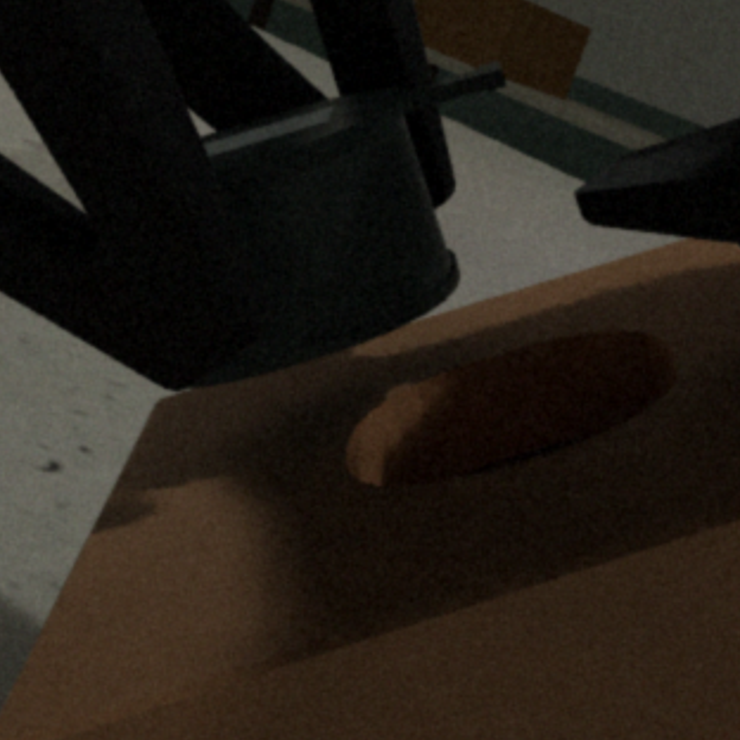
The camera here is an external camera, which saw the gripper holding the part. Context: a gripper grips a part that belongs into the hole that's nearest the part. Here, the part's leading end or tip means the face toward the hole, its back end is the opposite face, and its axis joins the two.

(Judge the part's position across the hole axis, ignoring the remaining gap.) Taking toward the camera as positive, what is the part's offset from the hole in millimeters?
-17 mm
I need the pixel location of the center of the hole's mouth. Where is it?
[510, 401]
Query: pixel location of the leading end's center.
[312, 319]
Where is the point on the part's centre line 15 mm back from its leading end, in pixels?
[263, 188]
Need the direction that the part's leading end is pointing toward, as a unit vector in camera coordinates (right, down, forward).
[0.26, 0.90, 0.34]
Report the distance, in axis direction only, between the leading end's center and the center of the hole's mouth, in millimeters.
10 mm
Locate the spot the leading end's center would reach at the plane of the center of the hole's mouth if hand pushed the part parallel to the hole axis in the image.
[342, 401]
